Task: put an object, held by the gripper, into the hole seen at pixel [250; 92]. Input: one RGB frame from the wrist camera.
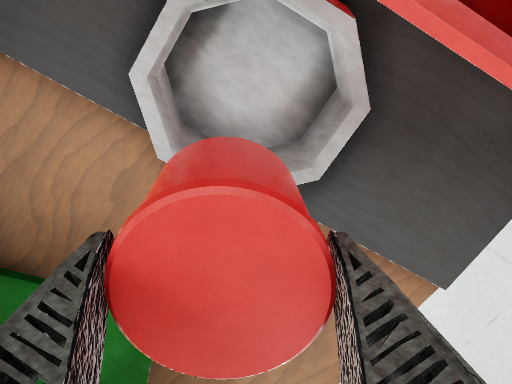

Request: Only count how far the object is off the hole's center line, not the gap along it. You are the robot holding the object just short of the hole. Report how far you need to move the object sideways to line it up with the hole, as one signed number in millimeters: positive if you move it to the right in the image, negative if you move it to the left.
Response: +4.7 mm

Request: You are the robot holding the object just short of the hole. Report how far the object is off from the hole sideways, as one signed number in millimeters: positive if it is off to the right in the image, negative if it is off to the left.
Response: -4.7 mm

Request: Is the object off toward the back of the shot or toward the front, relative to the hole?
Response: Toward the back

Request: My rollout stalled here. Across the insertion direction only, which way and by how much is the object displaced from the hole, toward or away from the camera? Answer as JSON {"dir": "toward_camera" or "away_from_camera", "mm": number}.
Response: {"dir": "away_from_camera", "mm": 18.6}

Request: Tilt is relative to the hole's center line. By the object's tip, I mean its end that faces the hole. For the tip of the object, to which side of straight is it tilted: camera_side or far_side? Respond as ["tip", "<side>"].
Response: ["tip", "far_side"]

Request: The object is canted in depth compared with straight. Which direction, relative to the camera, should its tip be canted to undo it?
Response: Toward the camera
